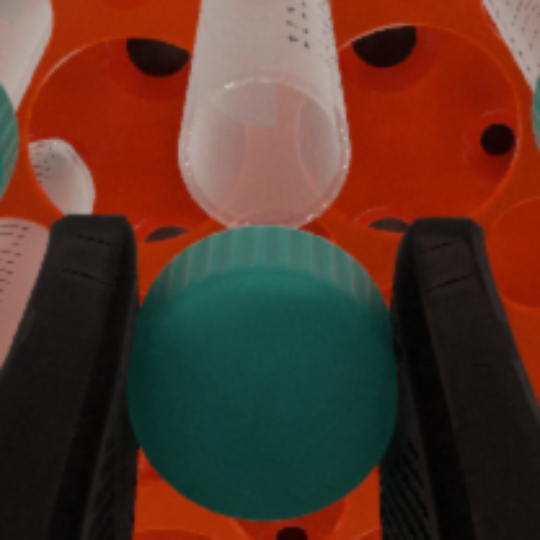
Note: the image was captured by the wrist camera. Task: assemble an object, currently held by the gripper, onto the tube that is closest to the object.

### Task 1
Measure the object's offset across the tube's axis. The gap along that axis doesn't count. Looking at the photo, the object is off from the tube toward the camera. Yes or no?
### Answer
No
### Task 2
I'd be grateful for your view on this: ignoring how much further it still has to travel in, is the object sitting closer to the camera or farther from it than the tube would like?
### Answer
farther
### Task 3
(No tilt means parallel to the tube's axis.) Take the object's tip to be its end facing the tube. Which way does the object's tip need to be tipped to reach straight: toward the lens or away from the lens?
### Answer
Toward the lens, by 3.4°.
